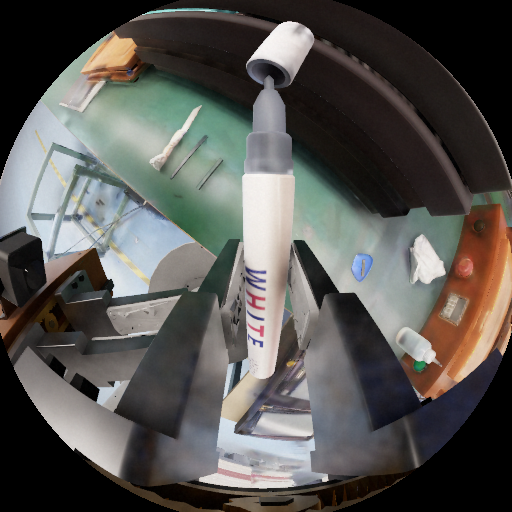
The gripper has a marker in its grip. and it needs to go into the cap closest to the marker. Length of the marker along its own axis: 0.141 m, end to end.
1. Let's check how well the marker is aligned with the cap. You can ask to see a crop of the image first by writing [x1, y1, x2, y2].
[150, 10, 290, 150]
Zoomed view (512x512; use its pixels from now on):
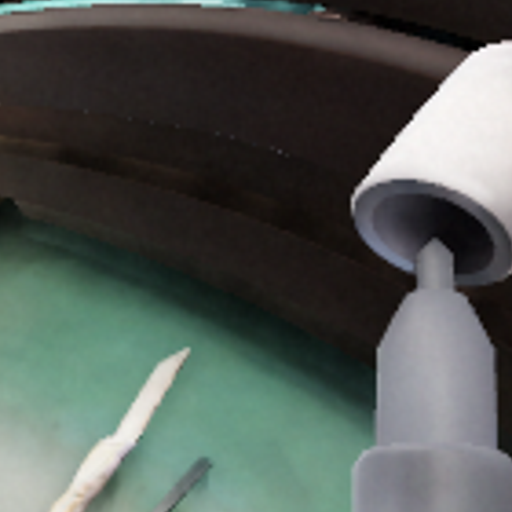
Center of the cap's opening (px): (432, 235)
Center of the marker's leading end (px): (435, 240)
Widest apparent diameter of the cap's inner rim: 130 px
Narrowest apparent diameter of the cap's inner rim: 72 px
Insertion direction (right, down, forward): [0.38, -0.89, -0.25]
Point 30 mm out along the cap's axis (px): (284, 510)
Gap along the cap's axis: 0.3 mm
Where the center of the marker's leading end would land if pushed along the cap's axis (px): (436, 238)
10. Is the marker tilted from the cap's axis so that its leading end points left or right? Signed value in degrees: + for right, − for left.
-24
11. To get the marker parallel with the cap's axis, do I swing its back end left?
Yes
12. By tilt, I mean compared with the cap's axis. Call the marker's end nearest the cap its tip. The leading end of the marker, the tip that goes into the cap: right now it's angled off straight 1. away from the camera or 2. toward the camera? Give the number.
2
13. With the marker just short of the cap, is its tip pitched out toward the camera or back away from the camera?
Out toward the camera
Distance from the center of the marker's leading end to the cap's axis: 0.5 mm
